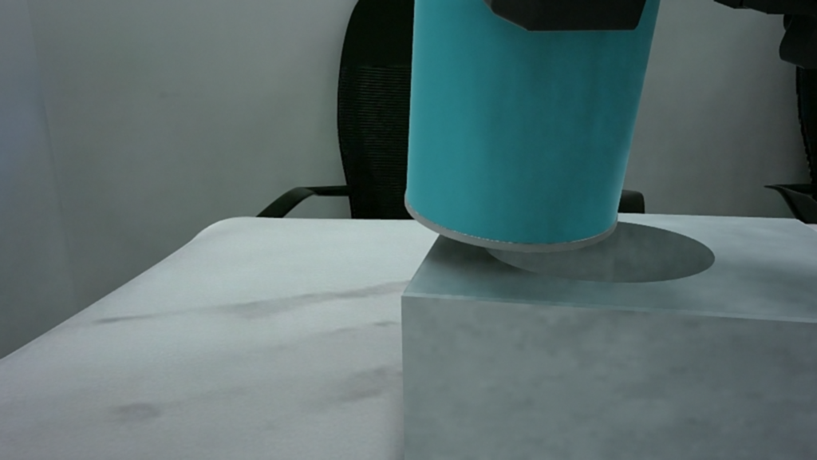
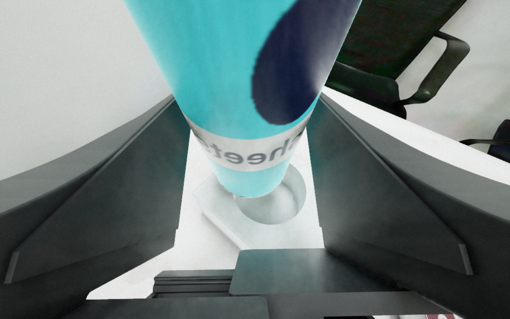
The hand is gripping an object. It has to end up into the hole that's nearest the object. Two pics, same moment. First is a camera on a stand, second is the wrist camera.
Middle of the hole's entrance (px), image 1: [593, 245]
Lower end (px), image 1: [508, 206]
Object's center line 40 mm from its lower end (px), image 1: [524, 71]
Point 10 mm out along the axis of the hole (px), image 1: [595, 211]
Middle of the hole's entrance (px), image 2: [269, 187]
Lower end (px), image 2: [250, 162]
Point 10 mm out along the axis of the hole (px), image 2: [270, 182]
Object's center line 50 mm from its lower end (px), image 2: [249, 133]
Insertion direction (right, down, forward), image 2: [-0.03, 0.54, 0.84]
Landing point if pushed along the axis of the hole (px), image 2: [250, 168]
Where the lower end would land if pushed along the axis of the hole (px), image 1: [507, 238]
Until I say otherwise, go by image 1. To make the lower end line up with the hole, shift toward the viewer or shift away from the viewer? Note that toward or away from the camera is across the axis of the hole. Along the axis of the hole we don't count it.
Toward
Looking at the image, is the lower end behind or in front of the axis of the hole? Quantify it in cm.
Behind, 0.3 cm
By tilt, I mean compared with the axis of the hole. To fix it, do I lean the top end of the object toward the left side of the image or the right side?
Left side
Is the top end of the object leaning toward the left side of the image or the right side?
Right side
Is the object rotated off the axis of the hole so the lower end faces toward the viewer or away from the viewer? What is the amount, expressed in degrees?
Away, 8.2 degrees
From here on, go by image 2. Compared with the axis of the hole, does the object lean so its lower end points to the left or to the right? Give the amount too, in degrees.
Right, 0.3 degrees
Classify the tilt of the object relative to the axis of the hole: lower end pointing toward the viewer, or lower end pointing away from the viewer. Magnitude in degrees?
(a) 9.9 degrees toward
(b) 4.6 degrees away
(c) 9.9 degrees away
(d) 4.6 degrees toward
c
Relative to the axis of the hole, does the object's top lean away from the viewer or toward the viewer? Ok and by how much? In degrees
Toward, 9.9 degrees
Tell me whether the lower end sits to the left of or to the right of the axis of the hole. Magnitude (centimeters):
Left, 1.9 cm
